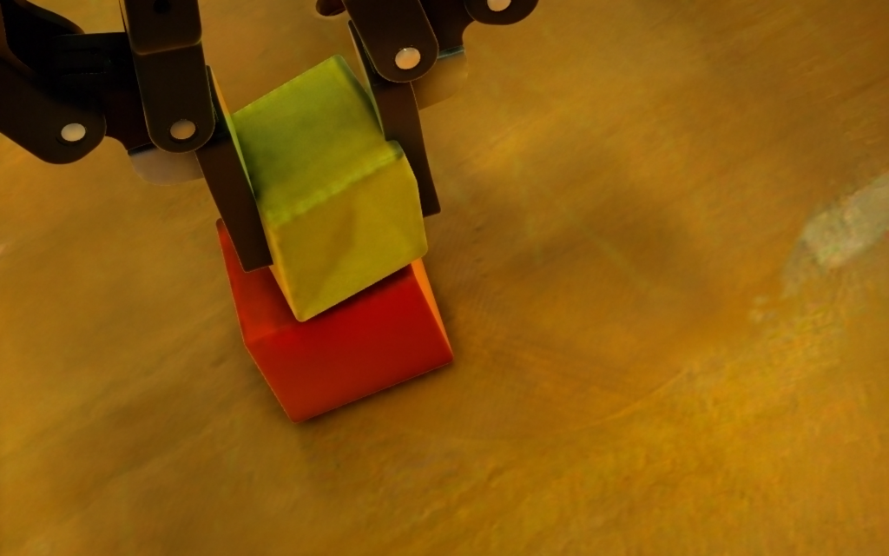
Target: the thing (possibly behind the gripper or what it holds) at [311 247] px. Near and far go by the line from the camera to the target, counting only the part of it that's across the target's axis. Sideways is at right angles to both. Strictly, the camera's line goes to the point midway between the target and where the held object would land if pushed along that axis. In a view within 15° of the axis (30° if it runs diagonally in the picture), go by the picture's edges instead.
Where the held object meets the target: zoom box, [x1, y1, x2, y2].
[100, 20, 600, 520]
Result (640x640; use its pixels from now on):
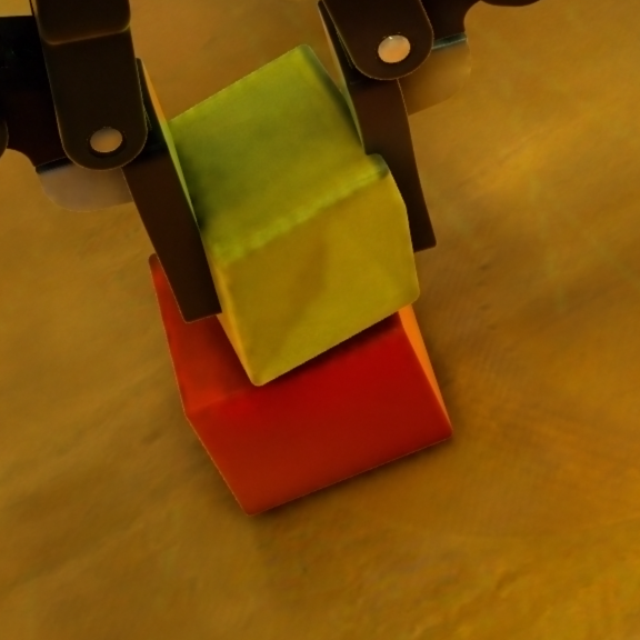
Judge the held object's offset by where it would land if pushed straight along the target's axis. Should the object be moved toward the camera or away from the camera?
away from the camera
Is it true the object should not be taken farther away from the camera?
No
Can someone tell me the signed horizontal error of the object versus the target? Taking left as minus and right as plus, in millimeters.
+5.3 mm
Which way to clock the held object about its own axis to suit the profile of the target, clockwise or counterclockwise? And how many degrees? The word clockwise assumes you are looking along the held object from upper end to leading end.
9° clockwise
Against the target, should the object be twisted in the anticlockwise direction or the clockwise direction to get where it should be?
clockwise
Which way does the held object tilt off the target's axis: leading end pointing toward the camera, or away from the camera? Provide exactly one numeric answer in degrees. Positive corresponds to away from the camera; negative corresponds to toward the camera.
-1
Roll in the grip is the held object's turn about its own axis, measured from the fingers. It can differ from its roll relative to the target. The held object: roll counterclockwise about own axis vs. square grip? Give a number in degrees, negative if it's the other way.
+9
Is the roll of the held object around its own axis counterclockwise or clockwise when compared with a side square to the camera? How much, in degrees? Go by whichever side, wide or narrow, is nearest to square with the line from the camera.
3° counterclockwise
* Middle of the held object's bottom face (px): x=302, y=278
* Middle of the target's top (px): x=270, y=290
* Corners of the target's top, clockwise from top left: x=141, y=254, x=352, y=170, x=408, y=329, x=184, y=417
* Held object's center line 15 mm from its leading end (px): x=271, y=216
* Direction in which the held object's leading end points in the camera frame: [0.27, 0.63, 0.73]
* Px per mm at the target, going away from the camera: 4.5
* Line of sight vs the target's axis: 44°
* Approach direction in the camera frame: [0.26, 0.61, 0.74]
